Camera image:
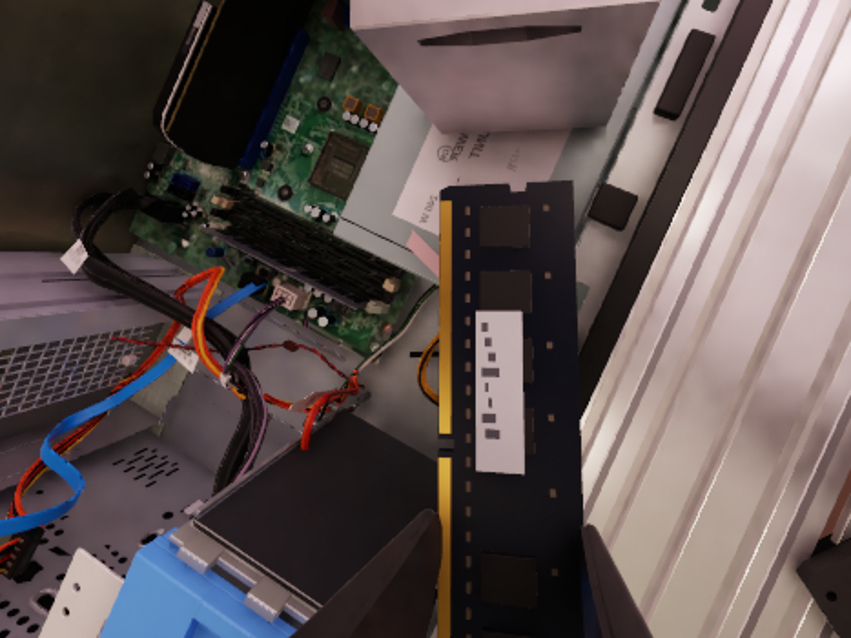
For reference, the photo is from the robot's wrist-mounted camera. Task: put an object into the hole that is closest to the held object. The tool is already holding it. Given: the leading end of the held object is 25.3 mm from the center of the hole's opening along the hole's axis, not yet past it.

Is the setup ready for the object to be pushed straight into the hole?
No. Tilt the object's rear end 3 degrees to the far side, pivoting on its leading end. Shift the object 2 mm left and 15 mm to the near side. Then push it straight in.

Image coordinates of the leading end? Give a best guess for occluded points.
(504, 184)

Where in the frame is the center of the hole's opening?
(497, 36)

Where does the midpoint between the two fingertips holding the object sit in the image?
(503, 529)

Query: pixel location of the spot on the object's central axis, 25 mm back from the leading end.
(506, 296)

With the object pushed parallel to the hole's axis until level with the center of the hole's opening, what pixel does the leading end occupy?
(505, 74)

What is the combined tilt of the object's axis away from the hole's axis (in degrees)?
3
